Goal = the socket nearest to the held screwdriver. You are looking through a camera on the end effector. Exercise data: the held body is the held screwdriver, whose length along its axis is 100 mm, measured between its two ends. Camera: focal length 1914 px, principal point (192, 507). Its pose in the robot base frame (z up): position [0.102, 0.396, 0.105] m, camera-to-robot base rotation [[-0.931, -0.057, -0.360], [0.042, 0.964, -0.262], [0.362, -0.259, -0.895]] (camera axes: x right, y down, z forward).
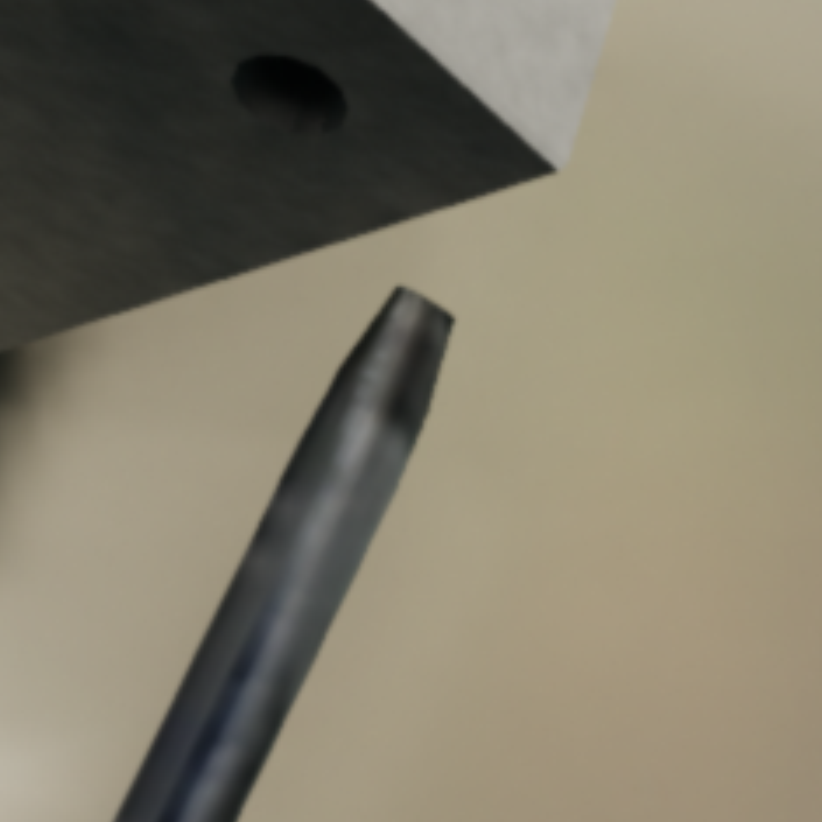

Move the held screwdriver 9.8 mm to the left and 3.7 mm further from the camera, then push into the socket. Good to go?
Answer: Not yet. Tilt the held screwdriver's rear end 7.4° to the right and 12.3° nearer to the camera, pivoting on its leading end. Then make that move, and guide it straight in.
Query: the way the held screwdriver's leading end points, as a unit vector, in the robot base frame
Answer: [-0.43, -0.87, 0.24]
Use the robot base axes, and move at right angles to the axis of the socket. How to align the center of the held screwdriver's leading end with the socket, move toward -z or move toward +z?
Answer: -z
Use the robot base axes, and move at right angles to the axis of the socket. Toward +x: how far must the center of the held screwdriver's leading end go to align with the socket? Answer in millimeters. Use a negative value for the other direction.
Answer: 7.8
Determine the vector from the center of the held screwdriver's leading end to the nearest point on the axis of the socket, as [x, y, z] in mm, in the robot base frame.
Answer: [7.8, -3.2, -6.3]
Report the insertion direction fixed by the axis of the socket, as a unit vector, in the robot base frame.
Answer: [-0.38, -0.93, 0.00]
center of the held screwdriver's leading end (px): (426, 303)
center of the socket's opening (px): (289, 96)
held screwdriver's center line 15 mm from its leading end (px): (289, 580)
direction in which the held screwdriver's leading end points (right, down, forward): [0.45, -0.88, 0.17]
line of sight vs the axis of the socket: 55.4°
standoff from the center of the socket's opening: 11.2 mm
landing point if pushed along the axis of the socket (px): (486, 118)
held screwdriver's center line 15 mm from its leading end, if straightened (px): (337, 580)
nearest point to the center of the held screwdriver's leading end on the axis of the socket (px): (223, 273)
